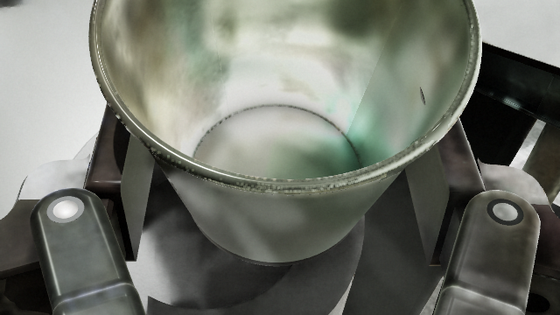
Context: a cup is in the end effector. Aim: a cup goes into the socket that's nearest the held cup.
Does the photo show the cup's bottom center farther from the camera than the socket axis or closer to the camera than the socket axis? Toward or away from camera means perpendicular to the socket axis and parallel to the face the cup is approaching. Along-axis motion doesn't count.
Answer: farther
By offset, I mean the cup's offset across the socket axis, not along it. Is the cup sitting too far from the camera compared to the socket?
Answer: Yes
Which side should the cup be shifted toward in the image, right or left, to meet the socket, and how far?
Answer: Left, 18.2 mm
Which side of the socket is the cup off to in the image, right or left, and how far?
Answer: Right, 18.2 mm
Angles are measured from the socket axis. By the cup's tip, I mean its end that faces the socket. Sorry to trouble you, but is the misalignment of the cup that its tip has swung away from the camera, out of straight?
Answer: Yes
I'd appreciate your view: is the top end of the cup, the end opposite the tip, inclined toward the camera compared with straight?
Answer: Yes
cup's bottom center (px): [275, 183]
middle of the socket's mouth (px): [208, 210]
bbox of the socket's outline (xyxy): [104, 127, 308, 309]
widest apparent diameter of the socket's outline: 205 px
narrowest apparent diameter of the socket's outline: 180 px
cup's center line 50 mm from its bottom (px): [282, 63]
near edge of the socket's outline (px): [209, 309]
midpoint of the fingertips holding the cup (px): [278, 88]
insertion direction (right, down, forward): [-0.03, 0.54, 0.84]
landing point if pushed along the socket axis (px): [275, 196]
